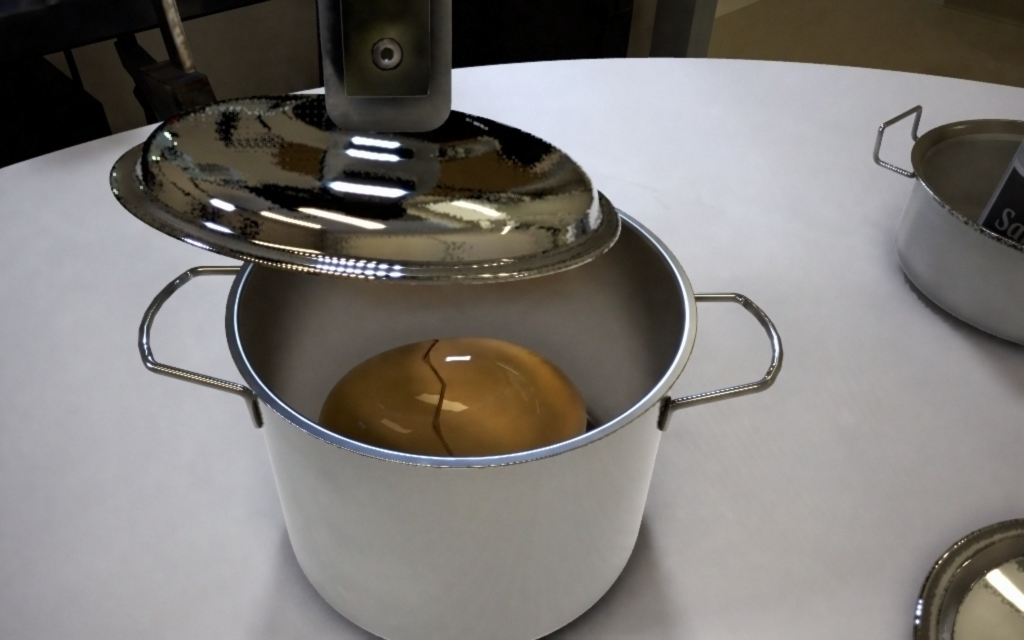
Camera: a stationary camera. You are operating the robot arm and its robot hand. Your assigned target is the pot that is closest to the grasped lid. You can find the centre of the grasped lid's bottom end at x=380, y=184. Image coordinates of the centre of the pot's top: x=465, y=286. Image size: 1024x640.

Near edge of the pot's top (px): x=484, y=468
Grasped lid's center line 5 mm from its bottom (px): x=382, y=159
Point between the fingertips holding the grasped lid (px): x=388, y=114
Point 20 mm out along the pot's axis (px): x=464, y=203
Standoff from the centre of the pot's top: 19.1 mm
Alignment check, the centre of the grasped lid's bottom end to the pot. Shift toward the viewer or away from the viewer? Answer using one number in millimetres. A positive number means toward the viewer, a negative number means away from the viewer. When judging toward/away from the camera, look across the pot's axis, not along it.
9.2
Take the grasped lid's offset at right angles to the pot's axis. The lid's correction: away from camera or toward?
Toward the camera.
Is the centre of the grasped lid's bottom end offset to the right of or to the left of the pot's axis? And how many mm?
15.9 mm left
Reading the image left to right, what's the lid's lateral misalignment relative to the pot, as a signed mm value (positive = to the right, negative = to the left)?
-15.9 mm
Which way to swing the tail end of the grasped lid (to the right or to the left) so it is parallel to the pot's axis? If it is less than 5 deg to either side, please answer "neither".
Left
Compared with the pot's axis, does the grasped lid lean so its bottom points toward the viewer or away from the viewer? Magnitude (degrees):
14 deg toward
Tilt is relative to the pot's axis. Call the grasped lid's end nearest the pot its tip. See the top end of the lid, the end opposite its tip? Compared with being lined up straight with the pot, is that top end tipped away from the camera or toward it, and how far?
Away from the camera, 14 degrees.
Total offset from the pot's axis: 18.4 mm
